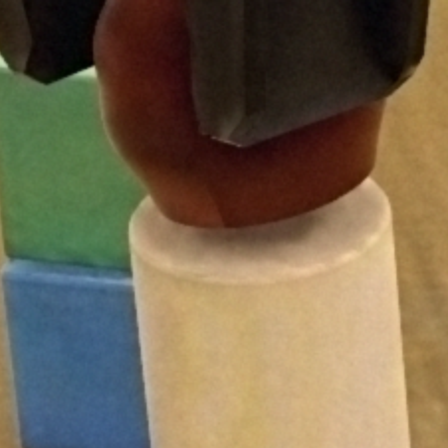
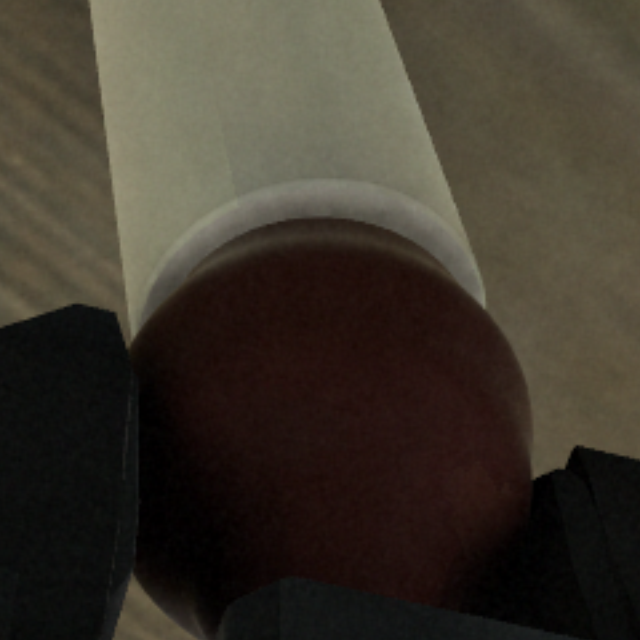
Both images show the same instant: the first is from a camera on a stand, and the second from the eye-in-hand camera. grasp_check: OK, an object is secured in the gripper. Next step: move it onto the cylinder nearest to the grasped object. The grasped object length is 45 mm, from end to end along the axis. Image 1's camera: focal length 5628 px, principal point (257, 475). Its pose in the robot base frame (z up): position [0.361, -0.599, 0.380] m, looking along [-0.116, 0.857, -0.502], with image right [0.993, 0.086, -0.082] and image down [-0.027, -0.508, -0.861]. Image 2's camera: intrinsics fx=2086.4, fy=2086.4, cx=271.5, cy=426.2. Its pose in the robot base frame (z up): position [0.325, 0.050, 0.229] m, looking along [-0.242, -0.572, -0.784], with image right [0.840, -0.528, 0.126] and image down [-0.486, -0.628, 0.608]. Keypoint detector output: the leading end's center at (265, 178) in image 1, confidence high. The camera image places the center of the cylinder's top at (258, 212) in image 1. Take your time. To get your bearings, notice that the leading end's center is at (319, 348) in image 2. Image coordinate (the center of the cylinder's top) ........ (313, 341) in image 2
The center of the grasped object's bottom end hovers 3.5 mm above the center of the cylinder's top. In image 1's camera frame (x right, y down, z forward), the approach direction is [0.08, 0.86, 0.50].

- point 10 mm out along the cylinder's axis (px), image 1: (251, 132)
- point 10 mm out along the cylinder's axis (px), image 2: (331, 414)
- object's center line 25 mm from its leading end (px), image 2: (320, 560)
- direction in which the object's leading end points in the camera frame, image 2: [0.01, -0.63, 0.78]
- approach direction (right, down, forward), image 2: [-0.13, -0.61, 0.78]
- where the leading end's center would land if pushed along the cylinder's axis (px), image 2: (313, 323)
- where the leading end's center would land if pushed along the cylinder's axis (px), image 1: (268, 206)
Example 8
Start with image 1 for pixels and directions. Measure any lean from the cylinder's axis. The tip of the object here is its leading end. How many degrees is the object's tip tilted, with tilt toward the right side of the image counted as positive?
7°
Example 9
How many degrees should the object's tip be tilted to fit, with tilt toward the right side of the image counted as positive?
-7°
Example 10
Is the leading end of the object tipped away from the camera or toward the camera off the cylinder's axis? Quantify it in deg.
toward, 4°
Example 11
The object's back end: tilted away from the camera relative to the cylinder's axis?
yes
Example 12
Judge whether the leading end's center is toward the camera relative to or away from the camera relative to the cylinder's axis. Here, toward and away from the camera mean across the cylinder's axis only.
away
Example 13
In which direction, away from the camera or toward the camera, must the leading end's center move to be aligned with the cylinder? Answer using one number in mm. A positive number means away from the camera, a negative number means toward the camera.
-1.3
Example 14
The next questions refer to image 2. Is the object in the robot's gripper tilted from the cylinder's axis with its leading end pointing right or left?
right
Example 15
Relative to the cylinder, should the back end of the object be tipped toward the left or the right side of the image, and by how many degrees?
Toward the right side, 8 degrees
